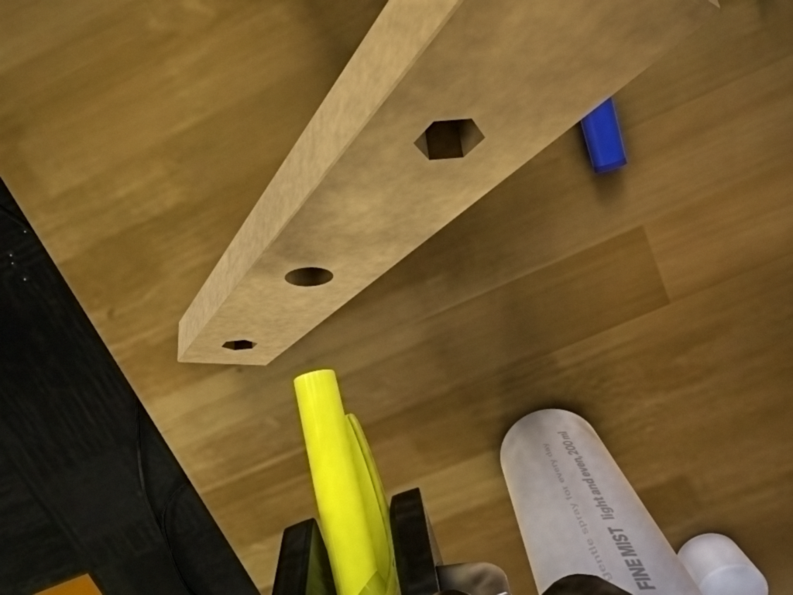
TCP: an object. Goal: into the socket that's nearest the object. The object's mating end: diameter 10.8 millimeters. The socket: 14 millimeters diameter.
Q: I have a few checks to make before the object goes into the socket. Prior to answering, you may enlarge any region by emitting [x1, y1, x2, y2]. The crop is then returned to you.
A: [110, 170, 500, 560]
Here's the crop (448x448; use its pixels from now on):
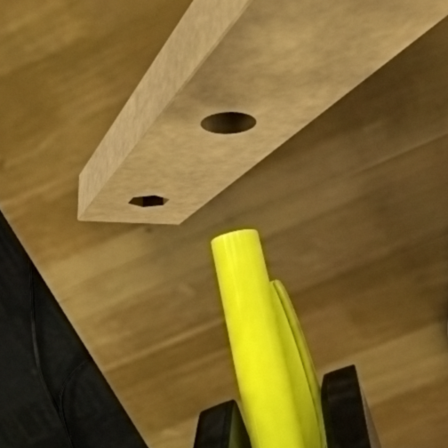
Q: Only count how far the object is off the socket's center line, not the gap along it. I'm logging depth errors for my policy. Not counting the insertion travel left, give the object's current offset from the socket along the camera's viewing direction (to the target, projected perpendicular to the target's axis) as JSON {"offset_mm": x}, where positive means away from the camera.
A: {"offset_mm": -8}
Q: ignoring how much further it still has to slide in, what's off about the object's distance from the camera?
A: it's too close
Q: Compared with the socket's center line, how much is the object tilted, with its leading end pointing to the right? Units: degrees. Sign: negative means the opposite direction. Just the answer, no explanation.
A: -9
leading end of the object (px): (234, 236)
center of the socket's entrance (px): (228, 123)
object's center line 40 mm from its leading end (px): (275, 421)
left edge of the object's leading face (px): (210, 241)
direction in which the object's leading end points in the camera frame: [-0.26, -0.91, 0.31]
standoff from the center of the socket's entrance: 31 mm
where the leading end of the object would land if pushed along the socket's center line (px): (227, 110)
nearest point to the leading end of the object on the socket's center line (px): (234, 243)
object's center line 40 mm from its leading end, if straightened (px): (243, 428)
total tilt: 9°
